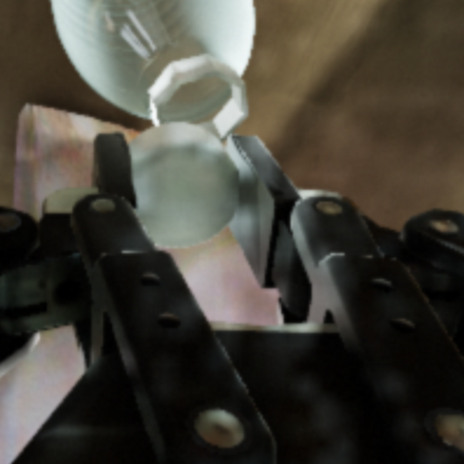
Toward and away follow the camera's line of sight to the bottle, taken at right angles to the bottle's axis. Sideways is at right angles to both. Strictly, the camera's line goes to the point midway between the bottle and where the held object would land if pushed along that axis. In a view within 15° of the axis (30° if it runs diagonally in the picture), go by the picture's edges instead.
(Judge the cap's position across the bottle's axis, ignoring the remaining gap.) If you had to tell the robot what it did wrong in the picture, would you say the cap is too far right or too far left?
I'd say it's too far left.

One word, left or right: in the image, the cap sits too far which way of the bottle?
left

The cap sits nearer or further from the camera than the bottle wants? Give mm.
Further, 8.4 mm.

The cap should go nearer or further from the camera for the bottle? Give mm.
Nearer, 8.4 mm.

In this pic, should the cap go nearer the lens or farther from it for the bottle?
Nearer

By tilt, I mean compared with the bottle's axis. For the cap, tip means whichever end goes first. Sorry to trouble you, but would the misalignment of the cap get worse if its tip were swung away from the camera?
Yes
